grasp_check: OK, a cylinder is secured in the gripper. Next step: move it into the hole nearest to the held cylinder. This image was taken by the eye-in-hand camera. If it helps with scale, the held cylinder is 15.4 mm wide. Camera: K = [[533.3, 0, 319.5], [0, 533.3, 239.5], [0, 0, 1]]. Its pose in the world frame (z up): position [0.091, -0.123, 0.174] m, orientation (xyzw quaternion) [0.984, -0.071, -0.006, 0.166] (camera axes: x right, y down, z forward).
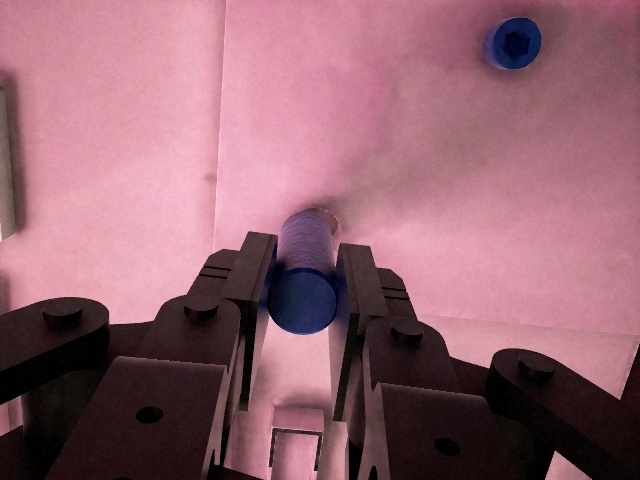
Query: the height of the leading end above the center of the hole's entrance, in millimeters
3.7
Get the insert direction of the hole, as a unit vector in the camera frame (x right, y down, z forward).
[-0.01, -0.33, 0.94]
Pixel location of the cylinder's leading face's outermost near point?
(305, 211)
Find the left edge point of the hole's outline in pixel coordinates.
(287, 233)
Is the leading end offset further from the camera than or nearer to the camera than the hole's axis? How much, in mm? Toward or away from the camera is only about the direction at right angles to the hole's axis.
0.4 mm nearer
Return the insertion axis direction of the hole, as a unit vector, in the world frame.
[0.00, 0.00, -1.00]
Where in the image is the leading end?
(305, 236)
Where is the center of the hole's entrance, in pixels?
(314, 234)
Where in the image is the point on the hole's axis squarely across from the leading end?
(314, 237)
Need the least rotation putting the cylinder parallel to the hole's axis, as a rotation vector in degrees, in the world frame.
[2, -1, 0]
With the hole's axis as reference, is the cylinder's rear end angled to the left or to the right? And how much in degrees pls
0°
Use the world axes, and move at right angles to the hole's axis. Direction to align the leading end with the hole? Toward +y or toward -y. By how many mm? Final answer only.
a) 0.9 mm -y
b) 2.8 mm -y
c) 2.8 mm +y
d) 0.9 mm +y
a
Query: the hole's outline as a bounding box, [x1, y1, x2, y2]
[287, 208, 341, 258]
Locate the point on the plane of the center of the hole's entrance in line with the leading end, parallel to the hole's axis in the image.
(305, 232)
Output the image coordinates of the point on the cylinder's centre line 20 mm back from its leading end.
(304, 258)
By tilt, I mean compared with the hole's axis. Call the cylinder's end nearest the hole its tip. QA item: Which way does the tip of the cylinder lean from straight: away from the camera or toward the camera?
The tip leans 2° away from the camera.
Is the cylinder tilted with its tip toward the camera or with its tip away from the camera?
It's tilted 2° with its tip away from the camera.
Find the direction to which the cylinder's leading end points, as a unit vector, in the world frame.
[-0.01, -0.03, -1.00]
